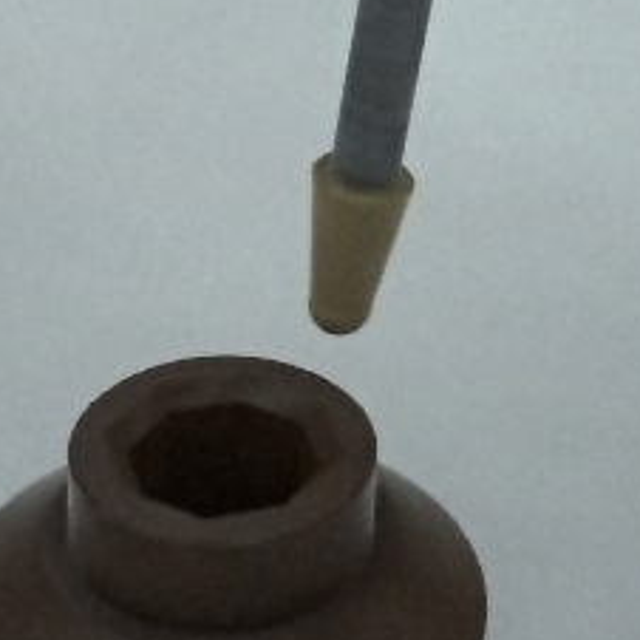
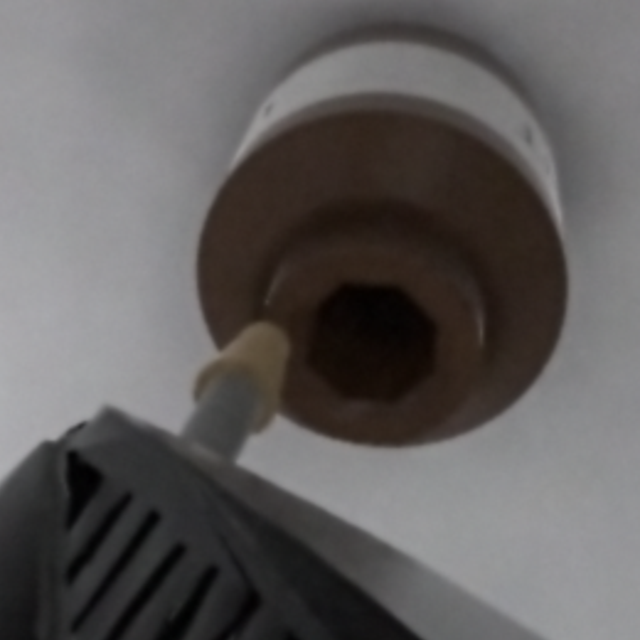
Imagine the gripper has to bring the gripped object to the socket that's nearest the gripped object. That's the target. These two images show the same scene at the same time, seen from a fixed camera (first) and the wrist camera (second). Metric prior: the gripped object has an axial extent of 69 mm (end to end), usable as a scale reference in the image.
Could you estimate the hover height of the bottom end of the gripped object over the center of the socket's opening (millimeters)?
5.8 mm
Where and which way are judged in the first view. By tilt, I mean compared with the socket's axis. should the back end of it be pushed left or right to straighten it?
left
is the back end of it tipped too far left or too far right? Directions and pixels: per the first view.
right
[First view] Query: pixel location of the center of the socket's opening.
x=224, y=441
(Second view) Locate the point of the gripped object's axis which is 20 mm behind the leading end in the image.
x=215, y=434
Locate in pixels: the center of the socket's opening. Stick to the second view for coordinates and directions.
x=368, y=351
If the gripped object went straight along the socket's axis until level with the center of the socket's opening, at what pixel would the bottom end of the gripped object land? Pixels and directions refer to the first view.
x=332, y=394
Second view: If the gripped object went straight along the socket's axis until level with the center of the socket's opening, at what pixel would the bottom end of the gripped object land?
x=277, y=310
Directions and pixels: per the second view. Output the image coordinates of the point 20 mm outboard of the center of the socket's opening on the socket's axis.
x=347, y=464
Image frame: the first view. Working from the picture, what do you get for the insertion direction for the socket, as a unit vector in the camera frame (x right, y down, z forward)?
[-0.09, 0.90, 0.43]
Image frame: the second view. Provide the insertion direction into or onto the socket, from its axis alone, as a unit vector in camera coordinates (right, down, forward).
[0.26, -0.56, 0.78]
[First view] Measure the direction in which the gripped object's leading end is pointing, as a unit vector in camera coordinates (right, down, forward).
[-0.19, 0.89, 0.40]
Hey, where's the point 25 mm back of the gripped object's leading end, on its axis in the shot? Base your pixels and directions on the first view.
x=390, y=26
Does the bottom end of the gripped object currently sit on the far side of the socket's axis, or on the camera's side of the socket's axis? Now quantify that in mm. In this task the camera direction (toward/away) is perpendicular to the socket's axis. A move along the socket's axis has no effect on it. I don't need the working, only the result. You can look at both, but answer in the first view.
Far side, 5.9 mm
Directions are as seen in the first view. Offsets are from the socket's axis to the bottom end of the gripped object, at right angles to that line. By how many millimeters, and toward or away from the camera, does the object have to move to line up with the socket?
5.9 mm toward the camera.
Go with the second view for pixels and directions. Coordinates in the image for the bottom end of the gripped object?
x=268, y=338
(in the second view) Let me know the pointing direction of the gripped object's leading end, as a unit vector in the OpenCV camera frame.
[0.33, -0.48, 0.81]
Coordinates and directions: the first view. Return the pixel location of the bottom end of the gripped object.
x=335, y=330
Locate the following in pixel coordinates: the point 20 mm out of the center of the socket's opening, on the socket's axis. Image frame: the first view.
x=230, y=201
